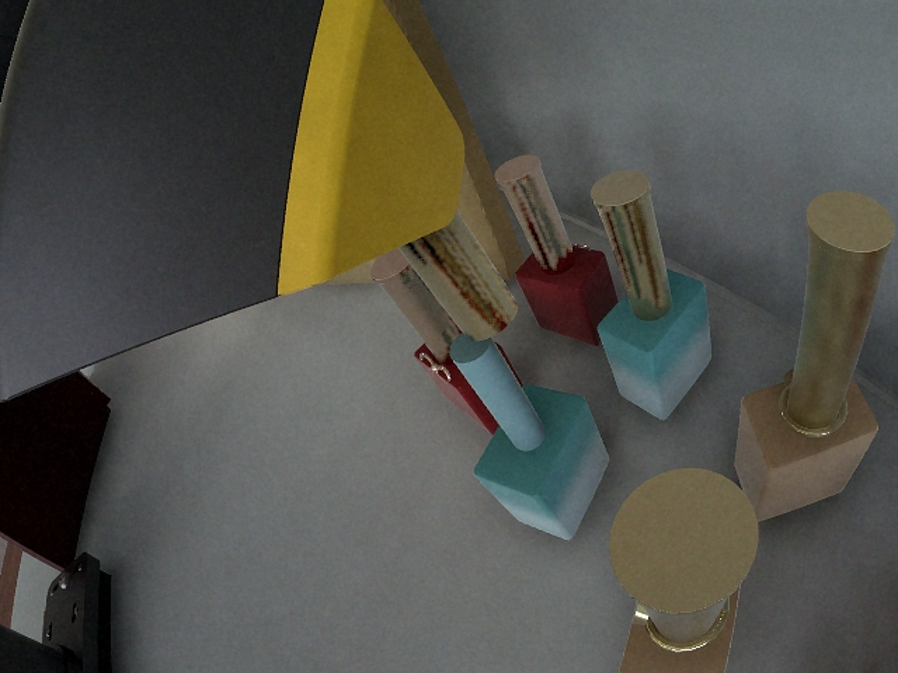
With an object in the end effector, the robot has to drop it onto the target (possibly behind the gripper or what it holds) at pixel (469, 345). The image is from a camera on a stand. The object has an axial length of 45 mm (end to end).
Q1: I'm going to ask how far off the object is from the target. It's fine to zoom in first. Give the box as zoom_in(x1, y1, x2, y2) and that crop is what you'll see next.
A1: zoom_in(390, 210, 600, 420)
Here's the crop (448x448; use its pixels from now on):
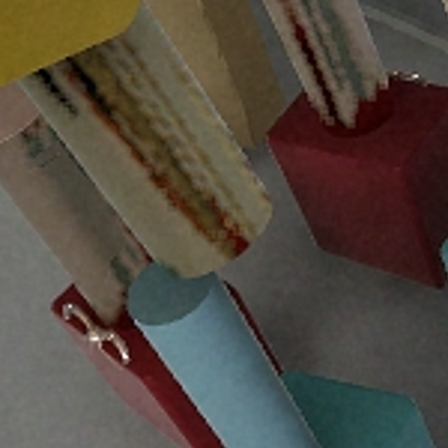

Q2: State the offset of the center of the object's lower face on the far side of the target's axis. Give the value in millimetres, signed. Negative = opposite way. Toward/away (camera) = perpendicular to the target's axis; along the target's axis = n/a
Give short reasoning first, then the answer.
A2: Lower end at [215, 232], target at [169, 287]
Gap along the axis ≈ 2.1 mm
Pushed straight on, it lands at [223, 246]
Its miss has a component of 6.4 px away from the camera
Scale that way ≈ 6.83 px/mm
Offset = 6.4 / 6.83 = 0.9 mm
Answer: 0.9

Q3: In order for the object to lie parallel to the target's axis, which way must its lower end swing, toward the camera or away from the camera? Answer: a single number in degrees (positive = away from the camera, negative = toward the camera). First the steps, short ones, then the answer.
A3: If it were straight, the object would be seen about 50° from end-on
It's seen about 62° from end-on
Its rear end leans 62 - 50 = 12° away from the camera, so its lower end points toward the camera
Answer: 12

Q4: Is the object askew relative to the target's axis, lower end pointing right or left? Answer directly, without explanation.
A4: right

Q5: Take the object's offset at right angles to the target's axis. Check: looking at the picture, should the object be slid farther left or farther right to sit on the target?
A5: Farther left

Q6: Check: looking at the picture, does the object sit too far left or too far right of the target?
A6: Too far right

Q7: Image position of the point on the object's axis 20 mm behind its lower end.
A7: [98, 66]

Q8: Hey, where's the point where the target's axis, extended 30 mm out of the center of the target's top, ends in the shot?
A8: [11, 46]

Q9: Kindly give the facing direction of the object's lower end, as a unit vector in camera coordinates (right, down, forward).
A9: [0.54, 0.71, 0.46]
